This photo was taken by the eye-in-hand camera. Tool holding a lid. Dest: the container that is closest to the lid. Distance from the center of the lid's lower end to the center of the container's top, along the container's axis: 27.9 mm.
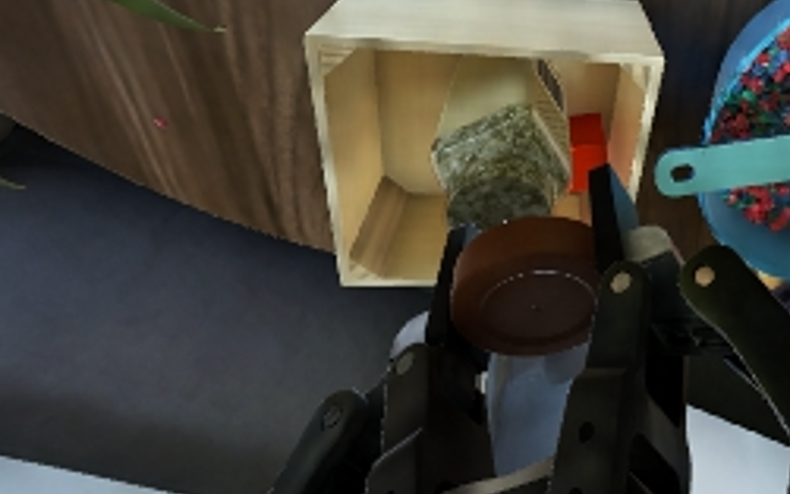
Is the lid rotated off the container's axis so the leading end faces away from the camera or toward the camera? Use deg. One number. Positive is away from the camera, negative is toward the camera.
-3

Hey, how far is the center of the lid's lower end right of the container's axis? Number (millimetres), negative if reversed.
12.2

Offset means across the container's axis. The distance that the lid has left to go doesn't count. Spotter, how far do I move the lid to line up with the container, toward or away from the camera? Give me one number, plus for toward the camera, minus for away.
-9.1 mm
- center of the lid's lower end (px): [537, 271]
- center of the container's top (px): [499, 219]
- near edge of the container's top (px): [500, 176]
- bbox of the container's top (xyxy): [442, 176, 554, 258]
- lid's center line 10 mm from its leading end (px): [538, 304]
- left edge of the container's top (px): [441, 219]
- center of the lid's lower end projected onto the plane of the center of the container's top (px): [538, 199]
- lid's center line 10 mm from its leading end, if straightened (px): [537, 303]
